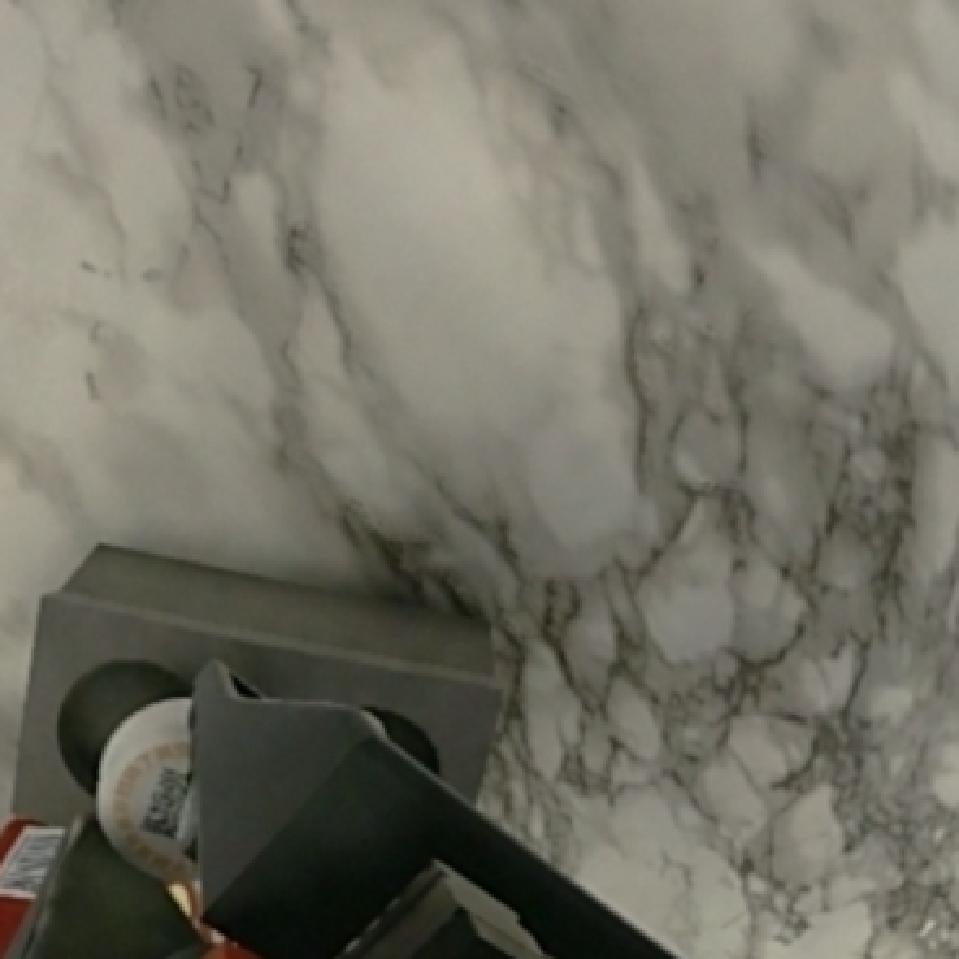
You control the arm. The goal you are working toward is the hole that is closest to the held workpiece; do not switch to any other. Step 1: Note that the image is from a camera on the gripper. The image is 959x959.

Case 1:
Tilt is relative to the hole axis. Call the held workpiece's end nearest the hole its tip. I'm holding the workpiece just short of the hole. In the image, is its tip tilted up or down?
Up
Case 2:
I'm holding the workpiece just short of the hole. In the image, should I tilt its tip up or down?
Down
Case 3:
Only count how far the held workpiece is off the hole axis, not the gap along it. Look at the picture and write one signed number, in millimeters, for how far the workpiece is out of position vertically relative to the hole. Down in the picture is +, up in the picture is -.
+3 mm
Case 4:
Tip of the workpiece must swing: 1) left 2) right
2
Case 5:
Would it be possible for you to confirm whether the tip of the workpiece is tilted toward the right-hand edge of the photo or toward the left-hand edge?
It is tilted toward the left-hand edge.
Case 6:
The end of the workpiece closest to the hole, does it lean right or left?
It leans left.
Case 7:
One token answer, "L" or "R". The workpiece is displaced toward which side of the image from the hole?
R
